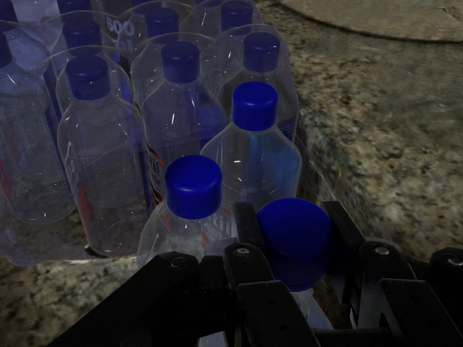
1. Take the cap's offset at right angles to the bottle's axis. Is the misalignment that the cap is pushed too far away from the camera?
Yes

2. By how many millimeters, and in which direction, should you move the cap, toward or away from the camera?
3.3 mm toward the camera

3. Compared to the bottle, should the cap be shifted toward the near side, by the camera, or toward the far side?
Toward the near side, 3.3 mm.
